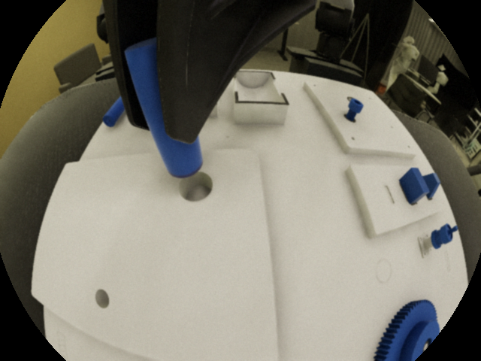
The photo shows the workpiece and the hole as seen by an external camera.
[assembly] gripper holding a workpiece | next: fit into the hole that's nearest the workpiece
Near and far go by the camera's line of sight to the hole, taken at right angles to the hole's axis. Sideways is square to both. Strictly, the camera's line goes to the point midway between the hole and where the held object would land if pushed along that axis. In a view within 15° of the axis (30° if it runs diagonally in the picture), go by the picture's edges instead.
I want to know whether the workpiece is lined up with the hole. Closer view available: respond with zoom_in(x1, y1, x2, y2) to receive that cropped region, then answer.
zoom_in(60, 0, 340, 280)
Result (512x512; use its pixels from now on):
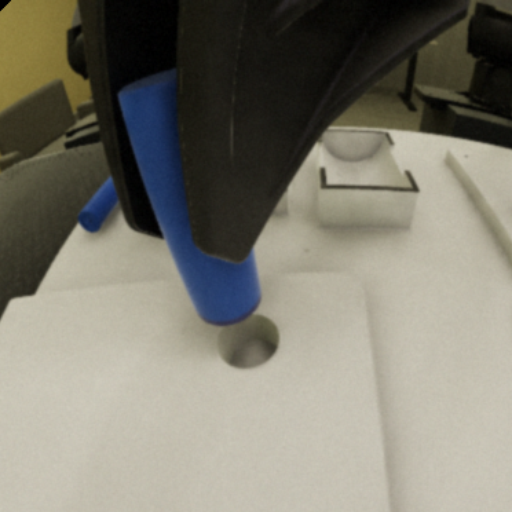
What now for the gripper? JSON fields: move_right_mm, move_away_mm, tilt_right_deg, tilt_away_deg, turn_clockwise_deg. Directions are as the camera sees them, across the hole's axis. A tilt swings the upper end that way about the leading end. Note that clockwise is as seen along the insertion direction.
{"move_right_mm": 1.2, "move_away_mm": -2.8, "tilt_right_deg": -1, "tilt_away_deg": 0, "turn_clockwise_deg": 0}
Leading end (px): [228, 298]
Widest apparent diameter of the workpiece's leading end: 69 px
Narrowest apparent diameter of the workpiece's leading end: 51 px
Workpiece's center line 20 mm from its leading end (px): [207, 230]
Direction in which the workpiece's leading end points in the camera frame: [-0.05, 0.56, 0.83]
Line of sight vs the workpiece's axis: 42.3°
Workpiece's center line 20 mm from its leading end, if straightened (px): [206, 230]
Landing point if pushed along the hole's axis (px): [240, 333]
